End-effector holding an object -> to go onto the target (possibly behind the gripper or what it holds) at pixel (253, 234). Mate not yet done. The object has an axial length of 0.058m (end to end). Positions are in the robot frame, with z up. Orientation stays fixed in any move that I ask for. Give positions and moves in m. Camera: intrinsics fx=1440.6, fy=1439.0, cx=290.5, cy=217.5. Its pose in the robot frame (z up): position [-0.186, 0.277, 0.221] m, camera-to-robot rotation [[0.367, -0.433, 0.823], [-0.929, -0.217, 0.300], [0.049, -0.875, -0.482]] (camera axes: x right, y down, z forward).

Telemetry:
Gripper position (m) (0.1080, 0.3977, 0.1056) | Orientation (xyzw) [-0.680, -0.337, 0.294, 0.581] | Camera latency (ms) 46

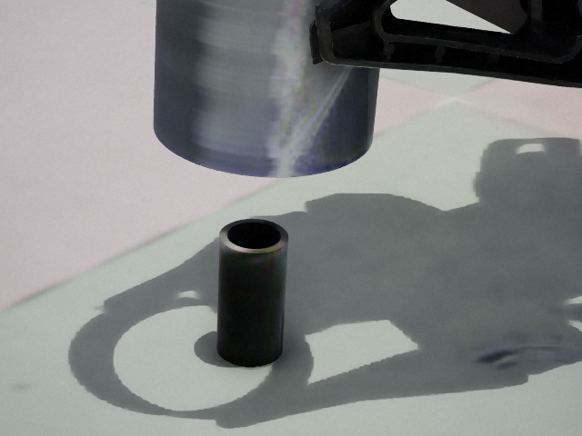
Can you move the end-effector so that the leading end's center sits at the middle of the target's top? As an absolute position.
(0.1118, 0.4006, 0.0731)
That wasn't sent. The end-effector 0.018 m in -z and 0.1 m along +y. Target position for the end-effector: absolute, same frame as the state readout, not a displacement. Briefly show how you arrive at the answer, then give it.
Now at (0.1080, 0.3977, 0.1056)
Move by (0.0000, 0.1000, -0.0180)
x: 0.1080 + 0.0000 = 0.1080
y: 0.3977 + 0.1000 = 0.4977
z: 0.1056 - 0.0180 = 0.0876
Final answer: (0.1080, 0.4977, 0.0876)
